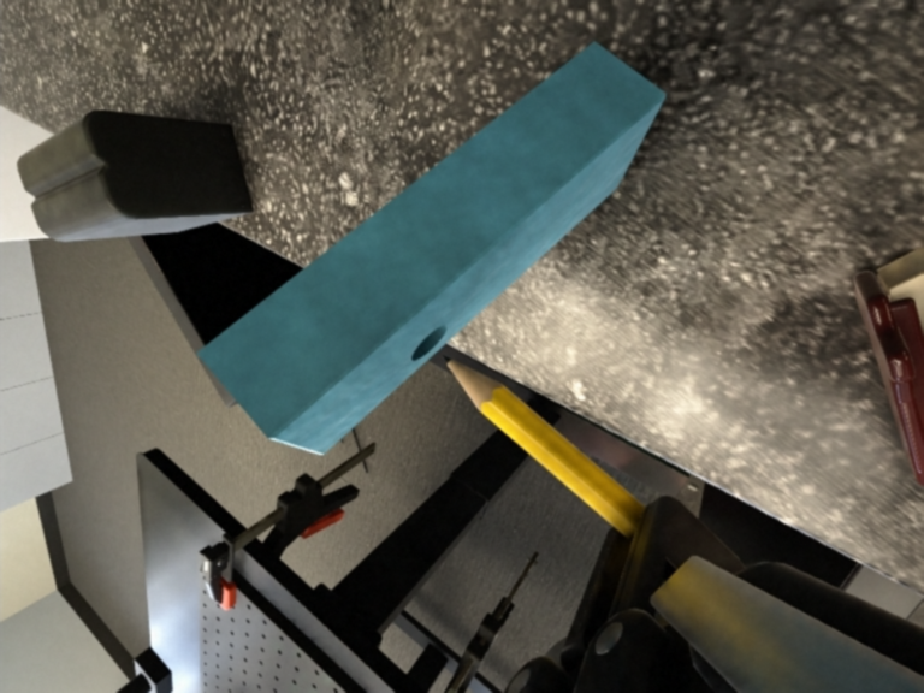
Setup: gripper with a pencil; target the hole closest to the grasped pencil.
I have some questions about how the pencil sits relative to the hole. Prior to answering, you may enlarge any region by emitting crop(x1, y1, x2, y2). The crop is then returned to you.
crop(380, 290, 560, 470)
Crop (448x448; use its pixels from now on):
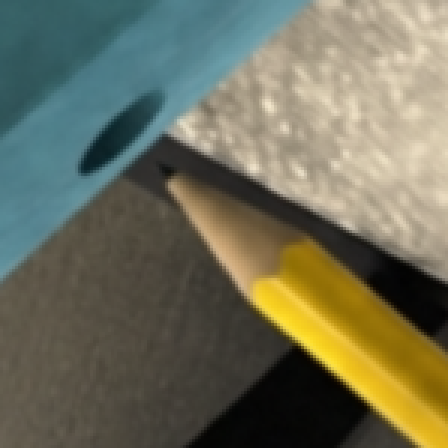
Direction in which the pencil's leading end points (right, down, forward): [-0.76, -0.65, 0.08]
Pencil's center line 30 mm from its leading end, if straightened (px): (401, 408)
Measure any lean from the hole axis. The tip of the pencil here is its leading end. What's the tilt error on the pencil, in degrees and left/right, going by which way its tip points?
4.5° left
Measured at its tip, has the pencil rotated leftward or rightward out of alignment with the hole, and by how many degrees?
Leftward, 4.5°
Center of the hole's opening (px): (123, 132)
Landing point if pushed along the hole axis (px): (118, 126)
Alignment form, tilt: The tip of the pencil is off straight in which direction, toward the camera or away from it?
The tip is off straight by 7.2° toward the camera.
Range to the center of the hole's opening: 10.7 cm
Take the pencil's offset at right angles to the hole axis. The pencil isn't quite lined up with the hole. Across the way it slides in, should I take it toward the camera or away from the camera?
away
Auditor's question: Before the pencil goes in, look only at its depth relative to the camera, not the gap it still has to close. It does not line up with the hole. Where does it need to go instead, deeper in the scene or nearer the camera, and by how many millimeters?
Deeper in the scene, 2.8 mm
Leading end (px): (154, 161)
